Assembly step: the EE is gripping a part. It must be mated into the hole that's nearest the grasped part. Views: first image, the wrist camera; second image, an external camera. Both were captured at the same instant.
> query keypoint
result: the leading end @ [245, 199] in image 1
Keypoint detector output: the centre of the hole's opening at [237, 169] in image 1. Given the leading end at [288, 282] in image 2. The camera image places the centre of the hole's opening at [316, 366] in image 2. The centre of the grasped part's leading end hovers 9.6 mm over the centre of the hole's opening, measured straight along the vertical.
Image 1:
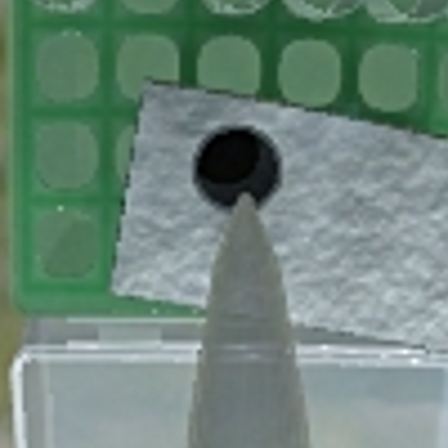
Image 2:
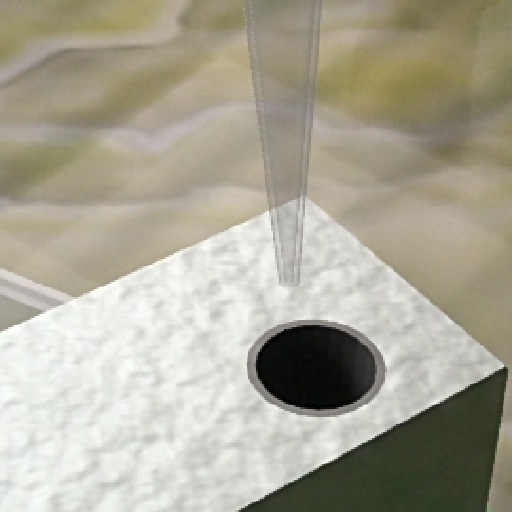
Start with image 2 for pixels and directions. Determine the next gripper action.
Swing the part's tail end 4° right and 8° towards the camera, pivoting on its leading end. Shift the part 3.4 mm right and 1.9 mm towards the camera. Then slide it straight in.
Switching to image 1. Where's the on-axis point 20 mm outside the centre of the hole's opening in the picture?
[245, 180]
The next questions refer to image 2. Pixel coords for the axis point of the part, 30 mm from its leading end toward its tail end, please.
[282, 16]
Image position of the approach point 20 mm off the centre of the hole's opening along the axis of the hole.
[327, 218]
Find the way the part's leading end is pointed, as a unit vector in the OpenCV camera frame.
[0.03, 0.87, 0.49]
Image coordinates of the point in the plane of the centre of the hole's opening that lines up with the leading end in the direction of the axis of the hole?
[284, 351]
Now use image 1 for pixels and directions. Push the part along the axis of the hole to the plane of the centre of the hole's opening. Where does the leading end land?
[241, 193]
